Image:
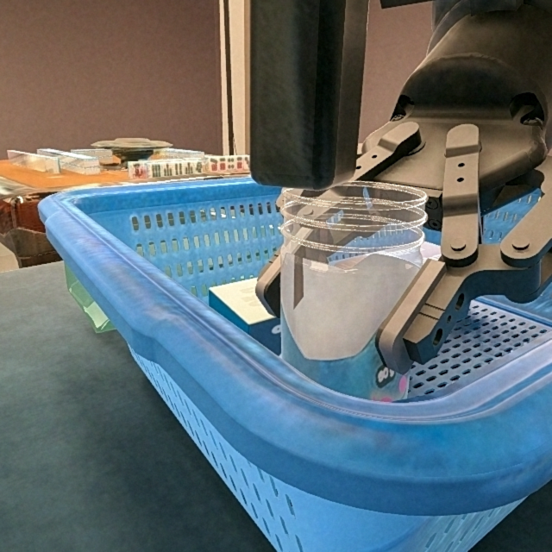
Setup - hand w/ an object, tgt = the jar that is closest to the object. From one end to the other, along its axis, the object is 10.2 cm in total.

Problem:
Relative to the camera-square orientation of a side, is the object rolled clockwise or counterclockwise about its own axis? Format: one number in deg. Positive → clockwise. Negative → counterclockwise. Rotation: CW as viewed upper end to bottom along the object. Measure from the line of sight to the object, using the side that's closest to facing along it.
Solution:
23

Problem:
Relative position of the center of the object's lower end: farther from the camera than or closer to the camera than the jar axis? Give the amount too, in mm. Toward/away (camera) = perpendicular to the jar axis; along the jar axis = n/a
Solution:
Can't tell exactly from this view: probably between 6.0 mm closer and 5.0 mm farther. I'd look again from closer, or from another side.

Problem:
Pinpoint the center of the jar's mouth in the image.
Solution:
(353, 190)

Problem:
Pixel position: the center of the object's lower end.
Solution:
(304, 184)

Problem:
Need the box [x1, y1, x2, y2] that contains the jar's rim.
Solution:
[286, 181, 423, 202]

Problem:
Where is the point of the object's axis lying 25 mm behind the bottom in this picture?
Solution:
(307, 109)

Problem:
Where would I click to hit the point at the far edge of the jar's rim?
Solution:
(350, 181)

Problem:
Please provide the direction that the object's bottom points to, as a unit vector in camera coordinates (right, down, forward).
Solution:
[-0.02, 0.94, 0.34]

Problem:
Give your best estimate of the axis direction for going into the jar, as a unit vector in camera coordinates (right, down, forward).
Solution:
[-0.02, 0.94, 0.34]

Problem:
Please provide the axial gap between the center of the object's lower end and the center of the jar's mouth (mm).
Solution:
2.3

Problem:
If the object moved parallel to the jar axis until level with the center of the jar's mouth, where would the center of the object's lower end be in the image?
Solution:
(303, 190)

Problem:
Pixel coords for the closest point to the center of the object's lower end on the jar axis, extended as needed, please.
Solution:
(353, 184)
